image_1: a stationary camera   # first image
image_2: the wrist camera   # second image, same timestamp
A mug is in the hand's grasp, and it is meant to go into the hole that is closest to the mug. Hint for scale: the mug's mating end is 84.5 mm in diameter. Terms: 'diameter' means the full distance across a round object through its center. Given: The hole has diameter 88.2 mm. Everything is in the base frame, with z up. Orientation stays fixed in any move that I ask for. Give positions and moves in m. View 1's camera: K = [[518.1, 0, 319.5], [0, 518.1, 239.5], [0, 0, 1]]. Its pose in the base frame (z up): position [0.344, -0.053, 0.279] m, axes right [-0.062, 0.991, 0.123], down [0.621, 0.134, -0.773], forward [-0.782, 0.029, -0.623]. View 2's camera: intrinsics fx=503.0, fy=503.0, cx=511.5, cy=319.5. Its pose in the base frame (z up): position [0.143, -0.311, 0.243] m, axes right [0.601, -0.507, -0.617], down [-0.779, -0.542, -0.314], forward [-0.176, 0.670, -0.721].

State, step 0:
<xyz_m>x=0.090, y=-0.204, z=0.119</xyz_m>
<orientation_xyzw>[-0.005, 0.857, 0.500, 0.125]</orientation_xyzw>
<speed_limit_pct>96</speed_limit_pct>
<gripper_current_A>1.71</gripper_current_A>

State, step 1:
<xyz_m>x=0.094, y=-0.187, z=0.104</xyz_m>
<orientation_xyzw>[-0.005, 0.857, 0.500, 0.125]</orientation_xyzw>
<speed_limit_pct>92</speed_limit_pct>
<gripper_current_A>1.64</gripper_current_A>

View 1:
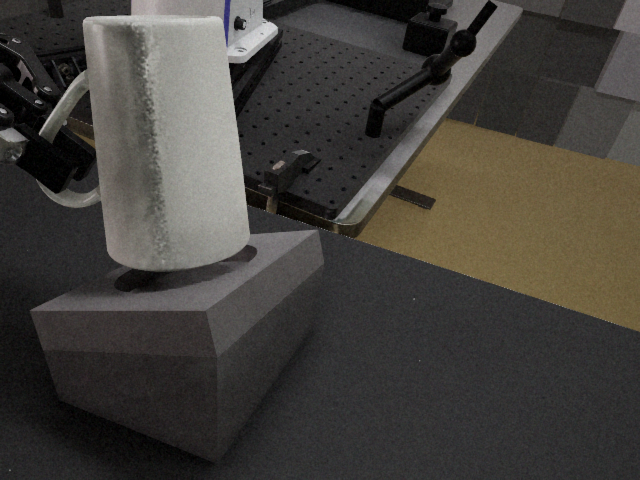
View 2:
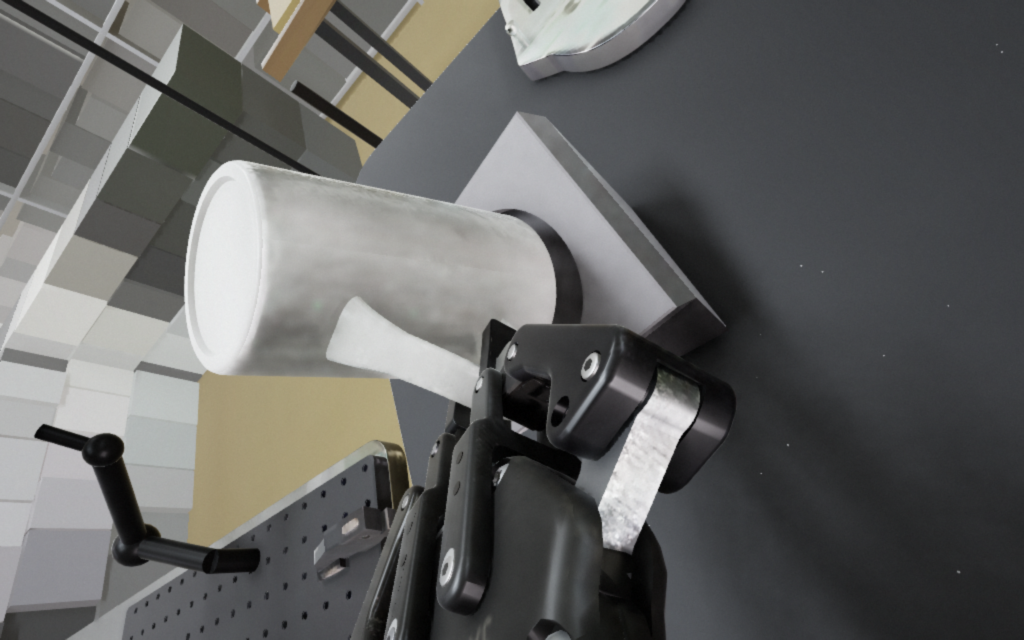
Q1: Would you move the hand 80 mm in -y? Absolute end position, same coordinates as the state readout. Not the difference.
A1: x=0.094, y=-0.267, z=0.104
